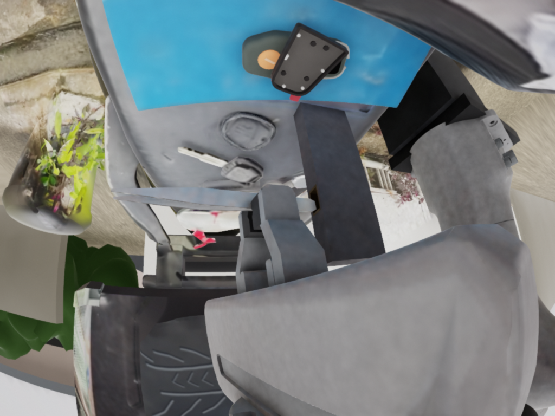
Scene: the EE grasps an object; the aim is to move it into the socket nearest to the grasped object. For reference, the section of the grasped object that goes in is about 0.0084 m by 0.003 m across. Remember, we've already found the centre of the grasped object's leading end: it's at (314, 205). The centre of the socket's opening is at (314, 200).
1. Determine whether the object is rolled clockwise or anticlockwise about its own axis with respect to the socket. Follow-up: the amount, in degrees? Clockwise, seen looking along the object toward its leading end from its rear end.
Hard to tell from this view: somewhere between 8° clockwise and 25° anticlockwise. A closer look or another angle would help.
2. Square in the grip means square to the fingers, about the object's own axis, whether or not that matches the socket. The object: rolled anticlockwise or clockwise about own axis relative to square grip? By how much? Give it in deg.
Hard to tell from this view: somewhere between 27° clockwise and 6° anticlockwise. A closer look or another angle would help.
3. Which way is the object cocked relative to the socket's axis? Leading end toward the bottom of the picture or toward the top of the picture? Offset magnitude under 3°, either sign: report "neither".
neither
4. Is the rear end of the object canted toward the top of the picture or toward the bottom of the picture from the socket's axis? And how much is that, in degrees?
Up, 1°
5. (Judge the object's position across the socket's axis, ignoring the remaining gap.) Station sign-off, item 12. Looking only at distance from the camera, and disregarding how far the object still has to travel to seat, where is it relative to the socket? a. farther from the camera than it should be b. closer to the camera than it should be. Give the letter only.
b
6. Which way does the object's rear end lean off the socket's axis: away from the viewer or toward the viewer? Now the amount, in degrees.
Toward, 10°
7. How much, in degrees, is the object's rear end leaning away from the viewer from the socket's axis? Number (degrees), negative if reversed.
-10
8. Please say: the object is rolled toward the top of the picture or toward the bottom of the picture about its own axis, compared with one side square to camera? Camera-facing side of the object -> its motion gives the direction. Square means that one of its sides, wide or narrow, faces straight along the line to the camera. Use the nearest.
Up
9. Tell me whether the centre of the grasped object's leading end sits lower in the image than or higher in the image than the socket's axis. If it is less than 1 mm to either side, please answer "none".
Lower
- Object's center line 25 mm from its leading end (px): (277, 203)
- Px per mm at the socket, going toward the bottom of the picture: 1.6
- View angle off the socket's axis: 64°
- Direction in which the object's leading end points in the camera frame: [0.88, 0.05, 0.47]
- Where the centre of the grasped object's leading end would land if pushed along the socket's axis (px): (318, 205)
